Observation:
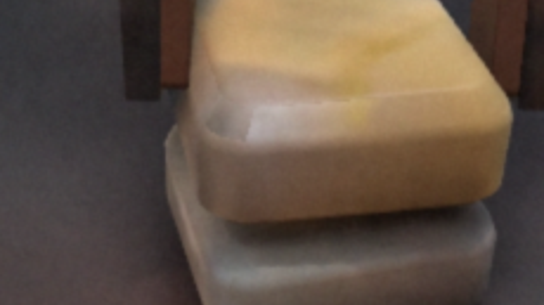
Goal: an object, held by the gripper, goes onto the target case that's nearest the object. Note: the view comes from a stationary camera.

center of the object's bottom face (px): [323, 134]
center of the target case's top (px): [323, 155]
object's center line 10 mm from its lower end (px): [328, 58]
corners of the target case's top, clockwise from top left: [173, 103], [398, 72], [493, 214], [231, 255]
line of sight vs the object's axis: 58°
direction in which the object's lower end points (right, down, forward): [0.01, 0.81, 0.58]
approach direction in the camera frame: [0.02, 0.79, 0.62]
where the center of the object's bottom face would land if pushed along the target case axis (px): [321, 158]
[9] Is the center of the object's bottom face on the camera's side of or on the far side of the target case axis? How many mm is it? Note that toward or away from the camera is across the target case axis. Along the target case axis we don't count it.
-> camera's side, 0.6 mm
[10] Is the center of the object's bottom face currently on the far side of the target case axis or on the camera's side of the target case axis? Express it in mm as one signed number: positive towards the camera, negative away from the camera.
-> 0.6
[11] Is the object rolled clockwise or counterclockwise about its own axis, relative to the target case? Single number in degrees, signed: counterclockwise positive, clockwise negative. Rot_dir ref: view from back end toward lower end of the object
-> -4
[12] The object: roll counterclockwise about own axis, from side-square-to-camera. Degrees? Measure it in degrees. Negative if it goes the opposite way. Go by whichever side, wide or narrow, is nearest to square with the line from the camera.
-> 16
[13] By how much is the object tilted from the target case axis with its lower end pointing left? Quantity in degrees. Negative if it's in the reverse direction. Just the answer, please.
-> 0
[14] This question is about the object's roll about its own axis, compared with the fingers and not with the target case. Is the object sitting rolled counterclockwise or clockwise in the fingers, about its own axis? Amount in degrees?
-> counterclockwise, 12°
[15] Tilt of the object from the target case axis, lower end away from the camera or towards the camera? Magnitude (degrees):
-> towards, 3°
